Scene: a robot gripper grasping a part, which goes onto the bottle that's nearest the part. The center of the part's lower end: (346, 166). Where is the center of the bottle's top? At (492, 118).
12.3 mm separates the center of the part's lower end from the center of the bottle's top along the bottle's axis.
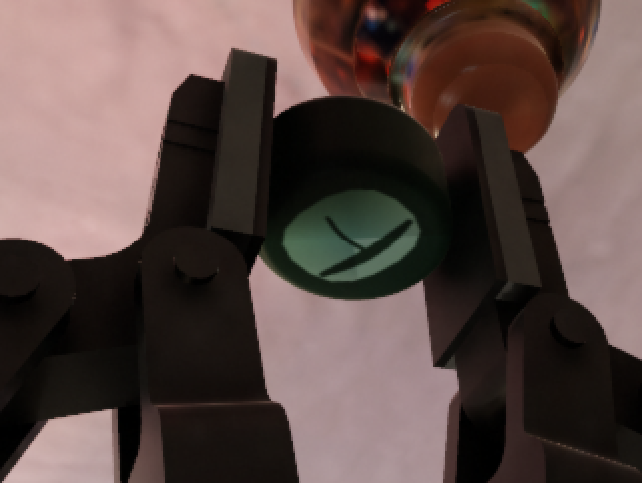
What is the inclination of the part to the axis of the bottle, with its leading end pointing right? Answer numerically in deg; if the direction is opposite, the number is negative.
4
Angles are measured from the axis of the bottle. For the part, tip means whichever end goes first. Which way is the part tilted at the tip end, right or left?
Right
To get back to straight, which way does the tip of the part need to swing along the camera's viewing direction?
Away from the camera
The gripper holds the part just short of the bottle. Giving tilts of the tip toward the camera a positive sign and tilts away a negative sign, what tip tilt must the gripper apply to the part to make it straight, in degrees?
-7°
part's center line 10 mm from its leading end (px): (348, 210)
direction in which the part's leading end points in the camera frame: [-0.06, -0.68, 0.73]
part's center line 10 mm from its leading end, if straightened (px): (351, 203)
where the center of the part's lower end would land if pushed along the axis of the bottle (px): (340, 126)
